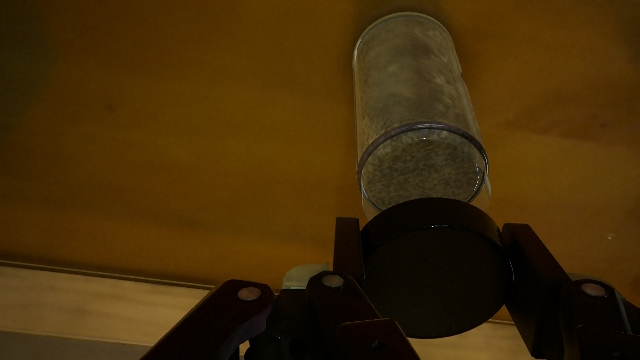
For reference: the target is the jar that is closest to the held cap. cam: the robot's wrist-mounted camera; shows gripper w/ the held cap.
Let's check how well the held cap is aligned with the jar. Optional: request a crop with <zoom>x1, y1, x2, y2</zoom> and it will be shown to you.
<zoom>310, 60, 550, 300</zoom>
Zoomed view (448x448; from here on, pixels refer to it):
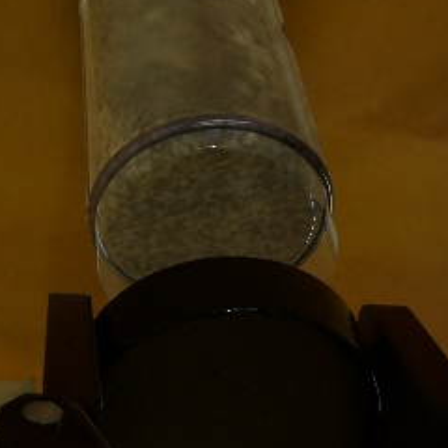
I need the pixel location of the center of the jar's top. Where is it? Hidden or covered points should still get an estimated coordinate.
(216, 262)
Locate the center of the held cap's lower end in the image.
(218, 367)
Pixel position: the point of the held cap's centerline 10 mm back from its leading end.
(227, 413)
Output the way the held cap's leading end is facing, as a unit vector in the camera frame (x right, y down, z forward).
[0.02, -0.58, 0.82]
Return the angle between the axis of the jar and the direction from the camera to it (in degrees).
45
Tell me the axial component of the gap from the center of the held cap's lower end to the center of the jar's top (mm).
19.6
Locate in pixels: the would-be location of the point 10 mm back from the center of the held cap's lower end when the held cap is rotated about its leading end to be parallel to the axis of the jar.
(225, 419)
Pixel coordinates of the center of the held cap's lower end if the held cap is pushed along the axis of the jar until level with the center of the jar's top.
(205, 278)
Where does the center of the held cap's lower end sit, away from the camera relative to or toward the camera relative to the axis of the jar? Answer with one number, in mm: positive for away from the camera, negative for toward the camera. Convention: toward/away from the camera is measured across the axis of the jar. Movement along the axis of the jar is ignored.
+3.6
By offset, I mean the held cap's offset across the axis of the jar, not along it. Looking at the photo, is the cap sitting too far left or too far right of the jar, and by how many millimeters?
Too far left, 2.2 mm
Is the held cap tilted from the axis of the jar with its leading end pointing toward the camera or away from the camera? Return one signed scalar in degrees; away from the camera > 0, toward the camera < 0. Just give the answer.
+7
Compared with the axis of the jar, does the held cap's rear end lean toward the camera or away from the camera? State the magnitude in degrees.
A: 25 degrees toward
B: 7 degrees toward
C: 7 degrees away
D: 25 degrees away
B
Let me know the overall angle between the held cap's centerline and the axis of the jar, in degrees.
8
